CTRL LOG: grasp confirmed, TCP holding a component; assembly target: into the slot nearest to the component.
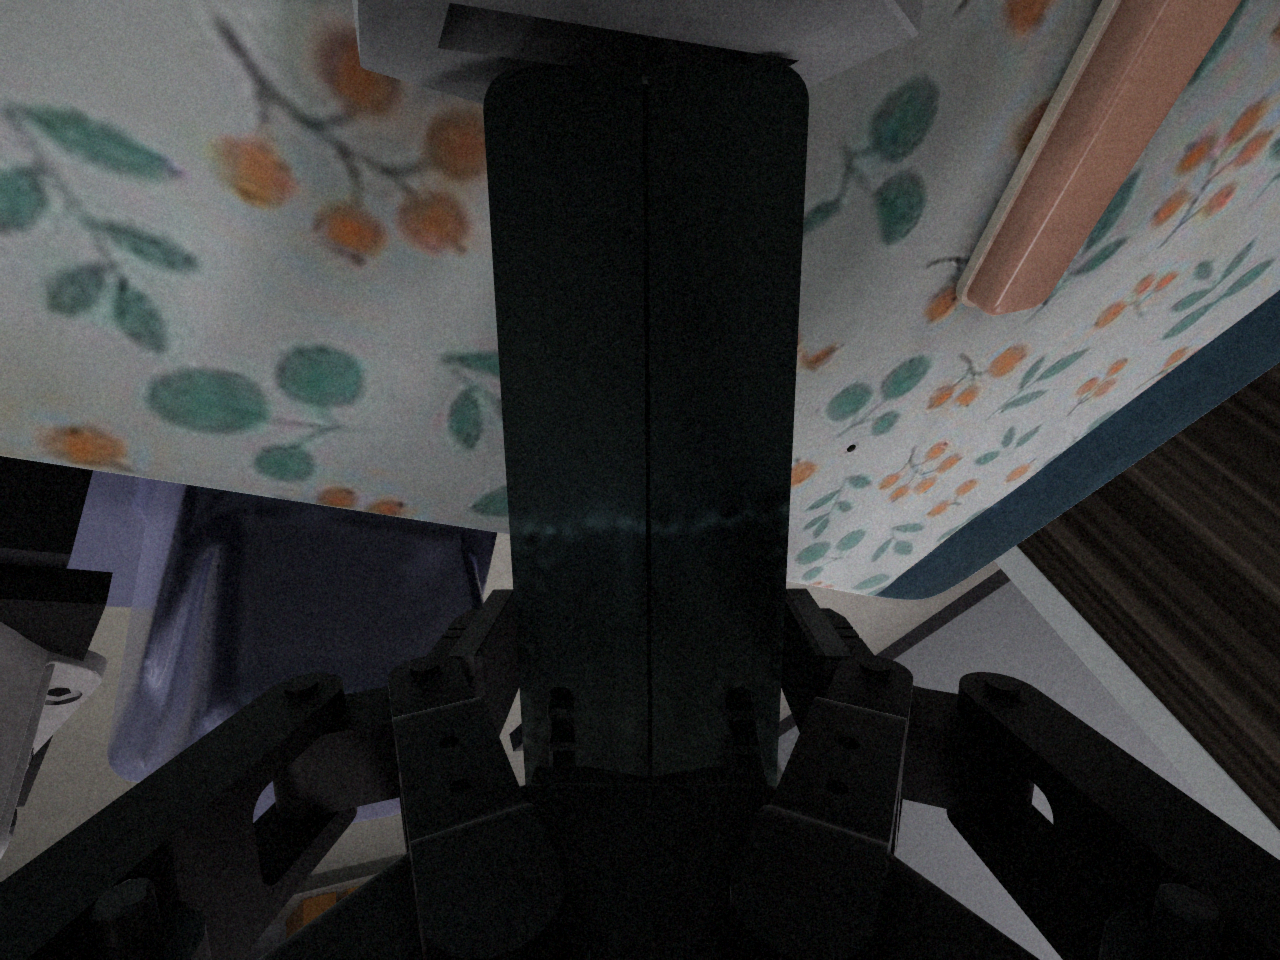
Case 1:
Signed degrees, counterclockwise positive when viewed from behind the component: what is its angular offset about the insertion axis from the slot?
+25
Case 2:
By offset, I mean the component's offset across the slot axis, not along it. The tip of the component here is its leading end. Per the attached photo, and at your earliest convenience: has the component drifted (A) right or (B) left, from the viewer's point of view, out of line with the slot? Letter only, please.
A
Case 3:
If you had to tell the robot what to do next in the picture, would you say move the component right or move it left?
I'd say move it left.
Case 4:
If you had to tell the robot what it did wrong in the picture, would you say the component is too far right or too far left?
I'd say it's too far right.
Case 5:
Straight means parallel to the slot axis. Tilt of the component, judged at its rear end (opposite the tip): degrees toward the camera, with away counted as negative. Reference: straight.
4°
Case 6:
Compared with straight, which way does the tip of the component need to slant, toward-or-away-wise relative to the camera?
Toward the camera
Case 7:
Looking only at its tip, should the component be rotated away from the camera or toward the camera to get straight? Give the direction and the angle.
Toward the camera, 4°
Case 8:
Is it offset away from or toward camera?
Away
